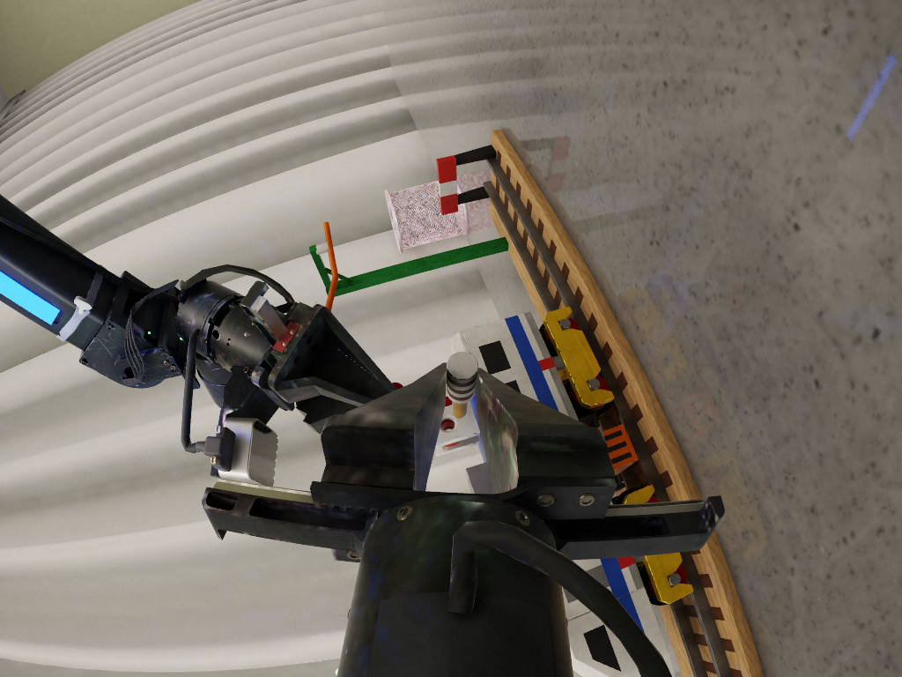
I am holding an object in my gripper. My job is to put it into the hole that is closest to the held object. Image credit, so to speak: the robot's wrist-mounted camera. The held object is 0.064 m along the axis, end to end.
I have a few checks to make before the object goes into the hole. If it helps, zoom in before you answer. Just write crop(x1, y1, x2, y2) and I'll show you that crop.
crop(410, 360, 510, 460)
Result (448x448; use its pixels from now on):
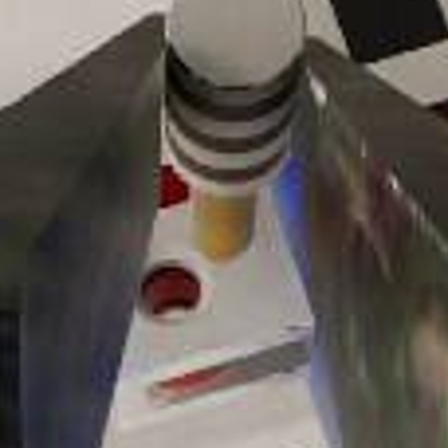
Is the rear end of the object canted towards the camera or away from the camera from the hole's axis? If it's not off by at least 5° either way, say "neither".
neither
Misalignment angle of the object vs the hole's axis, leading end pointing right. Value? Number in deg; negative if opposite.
-2
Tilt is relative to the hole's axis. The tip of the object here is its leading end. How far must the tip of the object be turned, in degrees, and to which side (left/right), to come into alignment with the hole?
2 degrees, right
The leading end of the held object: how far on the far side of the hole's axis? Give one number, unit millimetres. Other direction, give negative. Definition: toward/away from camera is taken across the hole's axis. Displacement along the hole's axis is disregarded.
-2
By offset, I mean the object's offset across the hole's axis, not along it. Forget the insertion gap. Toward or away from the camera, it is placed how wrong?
Too much toward the camera
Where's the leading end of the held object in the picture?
[220, 252]
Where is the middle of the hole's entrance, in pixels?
[169, 285]
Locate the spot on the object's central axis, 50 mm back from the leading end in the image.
[232, 83]
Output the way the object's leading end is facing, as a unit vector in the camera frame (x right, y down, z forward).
[-0.01, 0.51, 0.86]
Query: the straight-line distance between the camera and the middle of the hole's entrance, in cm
27.5 cm
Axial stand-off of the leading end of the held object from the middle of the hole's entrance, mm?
19 mm
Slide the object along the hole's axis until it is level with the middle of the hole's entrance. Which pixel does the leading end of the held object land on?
[220, 299]
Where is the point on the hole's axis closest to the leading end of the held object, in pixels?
[166, 237]
